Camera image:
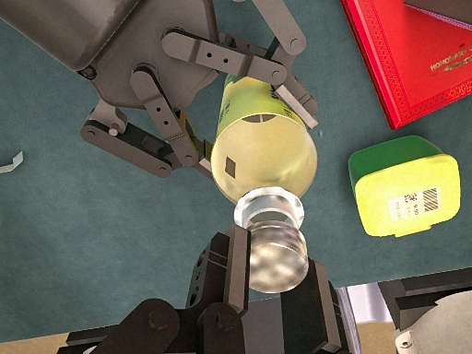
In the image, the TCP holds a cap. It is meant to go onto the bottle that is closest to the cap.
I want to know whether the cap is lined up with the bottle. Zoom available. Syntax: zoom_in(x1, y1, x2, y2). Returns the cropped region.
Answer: zoom_in(210, 180, 320, 290)
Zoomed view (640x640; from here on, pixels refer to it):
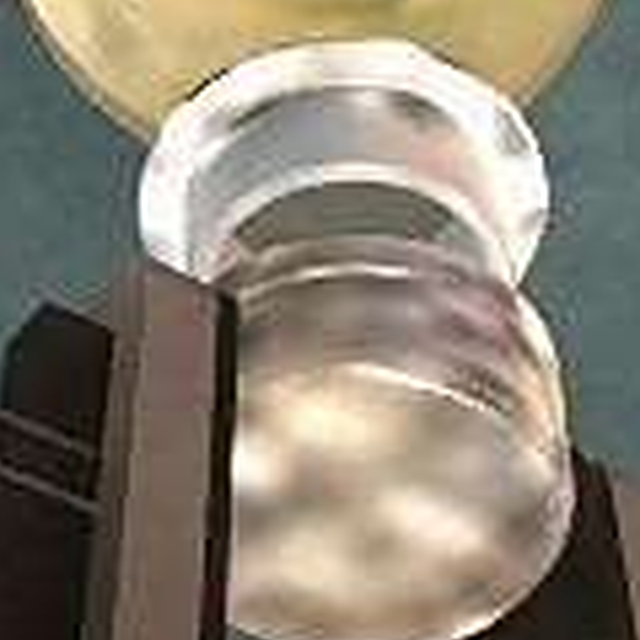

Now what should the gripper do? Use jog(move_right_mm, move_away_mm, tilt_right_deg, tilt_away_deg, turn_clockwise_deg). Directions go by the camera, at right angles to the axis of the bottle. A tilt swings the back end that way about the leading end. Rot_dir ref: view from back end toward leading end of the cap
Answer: jog(0.4, 1.7, 1, 0, 0)

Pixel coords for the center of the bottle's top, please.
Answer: (350,300)

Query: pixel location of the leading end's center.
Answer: (354,390)

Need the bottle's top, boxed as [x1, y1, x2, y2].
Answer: [181, 165, 517, 424]

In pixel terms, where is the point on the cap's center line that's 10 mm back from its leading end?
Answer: (361,495)

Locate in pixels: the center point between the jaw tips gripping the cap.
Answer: (330,520)

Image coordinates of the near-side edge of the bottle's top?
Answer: (336,165)

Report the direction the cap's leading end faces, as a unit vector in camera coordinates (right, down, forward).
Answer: [0.04, -0.52, 0.85]

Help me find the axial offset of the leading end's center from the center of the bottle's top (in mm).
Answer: 12 mm

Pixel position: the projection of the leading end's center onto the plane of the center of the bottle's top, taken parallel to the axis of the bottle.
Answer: (343,283)

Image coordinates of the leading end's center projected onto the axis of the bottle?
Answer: (361,408)
